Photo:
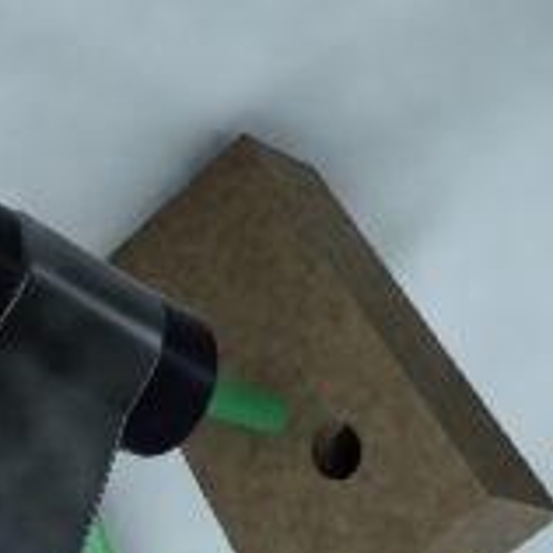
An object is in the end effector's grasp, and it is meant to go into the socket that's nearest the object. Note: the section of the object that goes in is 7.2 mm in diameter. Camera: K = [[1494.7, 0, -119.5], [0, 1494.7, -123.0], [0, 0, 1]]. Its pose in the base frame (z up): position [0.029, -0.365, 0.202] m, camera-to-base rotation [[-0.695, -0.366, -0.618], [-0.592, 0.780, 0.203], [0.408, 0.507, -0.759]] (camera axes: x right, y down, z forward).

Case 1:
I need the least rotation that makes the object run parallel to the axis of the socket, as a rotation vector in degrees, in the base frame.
[0, -1, 0]
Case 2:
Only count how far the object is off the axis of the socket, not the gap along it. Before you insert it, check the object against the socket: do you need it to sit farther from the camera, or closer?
Closer
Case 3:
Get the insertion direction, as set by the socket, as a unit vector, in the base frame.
[-1.00, 0.00, 0.00]
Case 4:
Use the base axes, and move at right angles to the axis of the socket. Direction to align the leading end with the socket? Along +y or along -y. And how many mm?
-y, 2.4 mm
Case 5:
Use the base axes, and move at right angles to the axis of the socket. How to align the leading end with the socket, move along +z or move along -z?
+z
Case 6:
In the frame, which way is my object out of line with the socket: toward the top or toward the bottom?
top
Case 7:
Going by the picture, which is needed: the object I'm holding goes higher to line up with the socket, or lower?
lower
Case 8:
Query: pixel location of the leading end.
(272, 413)
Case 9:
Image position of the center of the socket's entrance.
(335, 449)
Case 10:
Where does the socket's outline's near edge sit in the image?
(361, 456)
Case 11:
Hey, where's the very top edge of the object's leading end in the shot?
(275, 395)
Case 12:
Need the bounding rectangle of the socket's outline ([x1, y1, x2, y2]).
[309, 419, 362, 480]
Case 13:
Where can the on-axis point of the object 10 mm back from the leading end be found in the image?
(244, 405)
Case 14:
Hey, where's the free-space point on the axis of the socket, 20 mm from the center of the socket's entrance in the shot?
(282, 436)
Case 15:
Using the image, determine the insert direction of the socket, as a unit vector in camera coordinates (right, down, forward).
[0.70, 0.37, 0.62]
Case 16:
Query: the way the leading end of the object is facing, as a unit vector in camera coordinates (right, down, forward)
[0.70, 0.38, 0.60]
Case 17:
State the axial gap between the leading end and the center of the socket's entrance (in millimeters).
9.9 mm
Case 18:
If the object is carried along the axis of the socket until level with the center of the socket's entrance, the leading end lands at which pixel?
(298, 420)
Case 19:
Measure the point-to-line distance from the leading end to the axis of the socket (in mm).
9.8 mm
